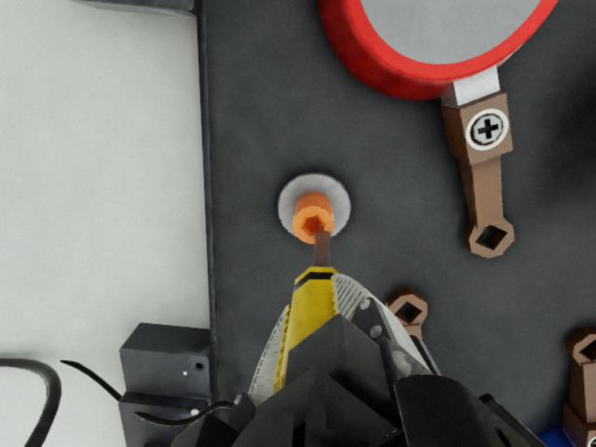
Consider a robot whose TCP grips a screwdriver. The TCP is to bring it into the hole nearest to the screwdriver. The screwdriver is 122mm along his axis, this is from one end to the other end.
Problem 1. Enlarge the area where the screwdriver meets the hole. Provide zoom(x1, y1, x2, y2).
zoom(280, 160, 380, 260)
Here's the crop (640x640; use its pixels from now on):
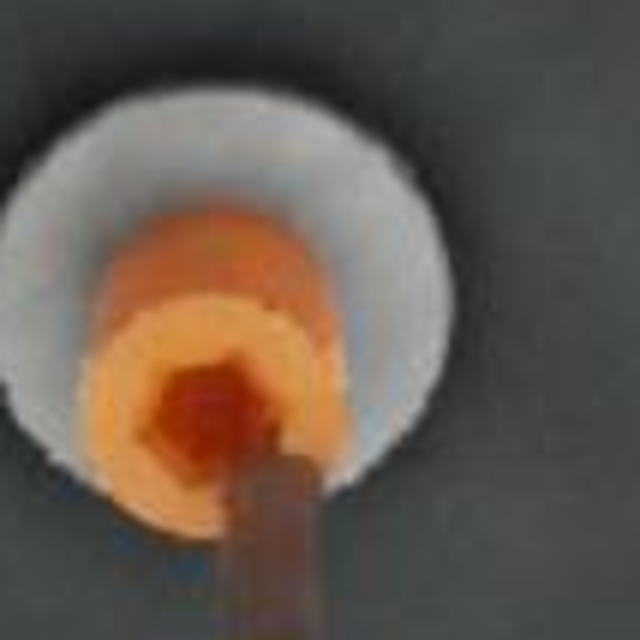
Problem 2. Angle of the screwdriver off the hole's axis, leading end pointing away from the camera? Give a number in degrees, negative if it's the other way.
0
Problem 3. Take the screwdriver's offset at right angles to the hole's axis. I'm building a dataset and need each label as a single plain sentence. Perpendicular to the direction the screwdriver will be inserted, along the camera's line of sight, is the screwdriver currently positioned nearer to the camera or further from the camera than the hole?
It is positioned further from the camera.
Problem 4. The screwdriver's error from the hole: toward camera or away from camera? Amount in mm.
Away from camera, 1.6 mm.
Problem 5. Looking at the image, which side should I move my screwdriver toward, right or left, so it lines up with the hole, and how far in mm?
Left, 6.2 mm
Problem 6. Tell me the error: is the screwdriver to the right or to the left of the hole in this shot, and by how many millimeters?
To the right, 6.2 millimeters
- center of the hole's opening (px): [211, 420]
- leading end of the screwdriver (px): [271, 460]
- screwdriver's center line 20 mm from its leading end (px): [269, 548]
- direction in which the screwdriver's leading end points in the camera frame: [0.08, -0.39, 0.92]
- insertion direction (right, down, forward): [0.06, -0.39, 0.92]
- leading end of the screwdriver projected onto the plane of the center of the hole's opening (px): [270, 434]
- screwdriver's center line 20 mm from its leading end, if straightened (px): [273, 549]
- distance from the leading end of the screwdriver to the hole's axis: 6.4 mm
